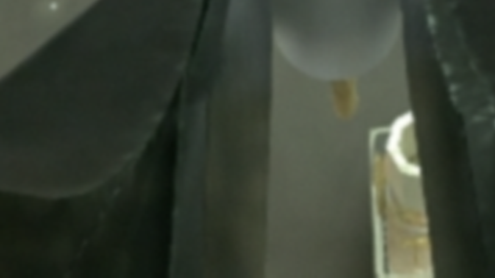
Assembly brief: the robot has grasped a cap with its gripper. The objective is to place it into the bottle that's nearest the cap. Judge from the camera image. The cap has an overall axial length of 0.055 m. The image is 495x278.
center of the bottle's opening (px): (423, 143)
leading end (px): (346, 110)
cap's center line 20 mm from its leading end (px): (339, 47)
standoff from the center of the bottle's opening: 28.5 mm
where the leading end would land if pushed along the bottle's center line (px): (356, 181)
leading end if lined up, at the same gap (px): (421, 68)
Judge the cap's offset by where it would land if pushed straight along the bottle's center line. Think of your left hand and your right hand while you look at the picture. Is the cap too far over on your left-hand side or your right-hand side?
It's too far over on the left-hand side.
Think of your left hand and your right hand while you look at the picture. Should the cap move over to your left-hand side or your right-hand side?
It should move over to the right-hand side.
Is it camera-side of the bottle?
Yes.
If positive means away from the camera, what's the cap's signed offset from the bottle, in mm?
-5.2 mm
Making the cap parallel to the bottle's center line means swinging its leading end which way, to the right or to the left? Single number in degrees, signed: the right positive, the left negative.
1
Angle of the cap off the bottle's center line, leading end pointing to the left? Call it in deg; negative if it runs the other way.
1
